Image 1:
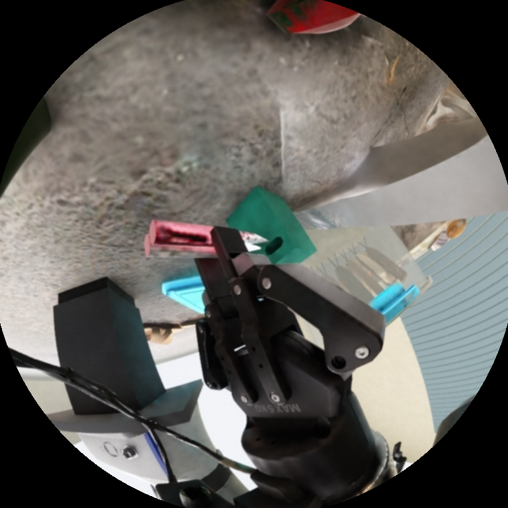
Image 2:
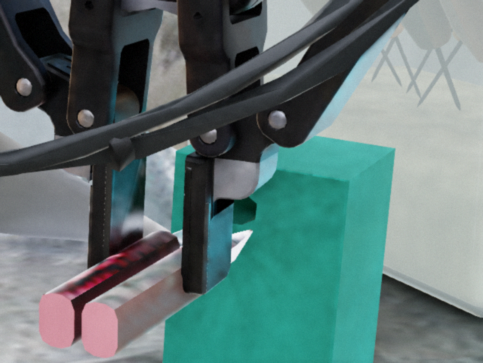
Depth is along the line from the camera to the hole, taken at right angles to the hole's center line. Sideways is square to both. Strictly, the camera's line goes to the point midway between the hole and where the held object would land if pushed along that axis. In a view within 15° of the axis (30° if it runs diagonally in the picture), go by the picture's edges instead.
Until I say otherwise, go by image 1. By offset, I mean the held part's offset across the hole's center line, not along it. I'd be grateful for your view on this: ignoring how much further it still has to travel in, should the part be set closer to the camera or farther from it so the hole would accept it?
closer
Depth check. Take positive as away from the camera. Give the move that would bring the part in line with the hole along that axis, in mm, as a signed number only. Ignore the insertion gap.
-7.9
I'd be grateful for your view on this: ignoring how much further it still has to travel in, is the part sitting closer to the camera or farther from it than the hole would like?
farther
